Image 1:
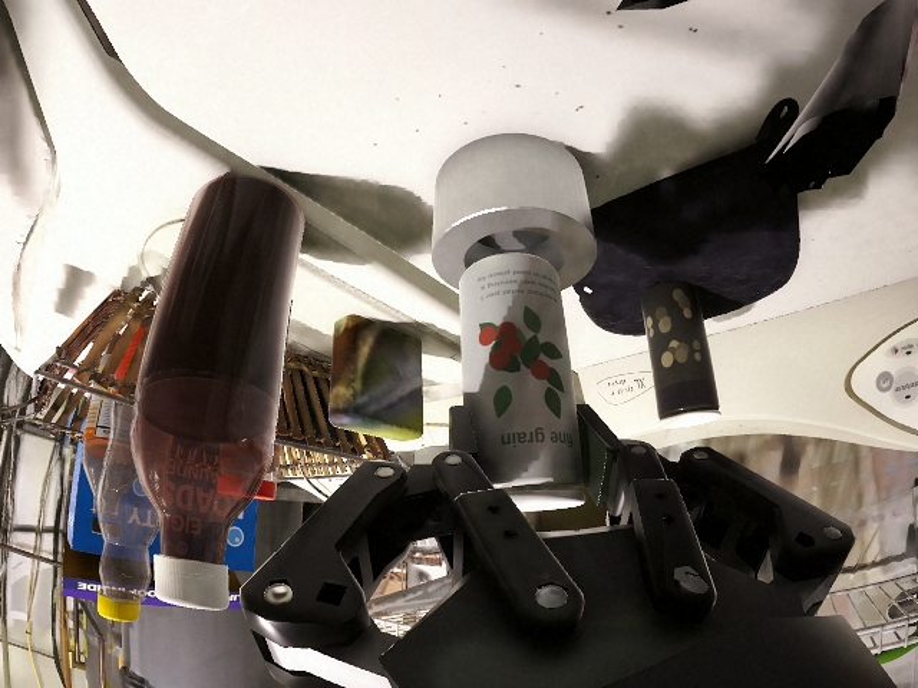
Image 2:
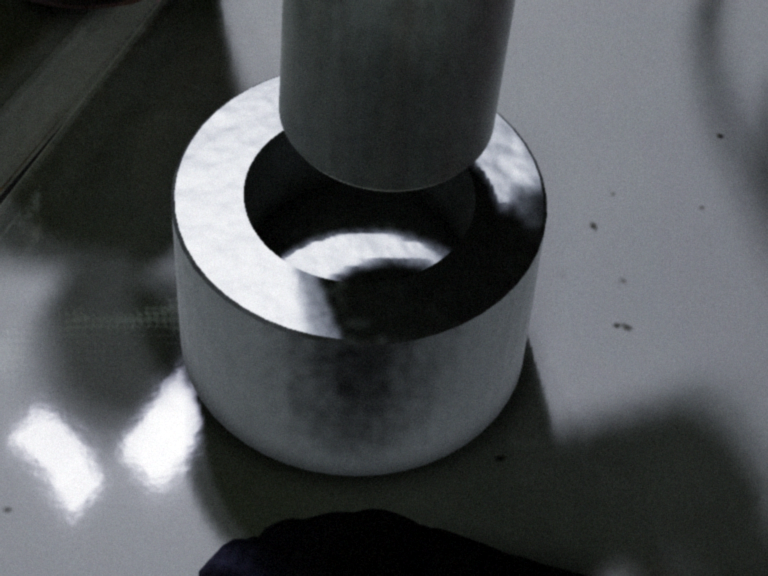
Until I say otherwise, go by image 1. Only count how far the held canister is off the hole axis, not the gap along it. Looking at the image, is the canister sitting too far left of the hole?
Yes
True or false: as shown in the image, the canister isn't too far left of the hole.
False
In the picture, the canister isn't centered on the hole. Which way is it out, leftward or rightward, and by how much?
Leftward, 3.0 mm
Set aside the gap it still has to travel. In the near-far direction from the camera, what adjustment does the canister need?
Move it farther from the camera.
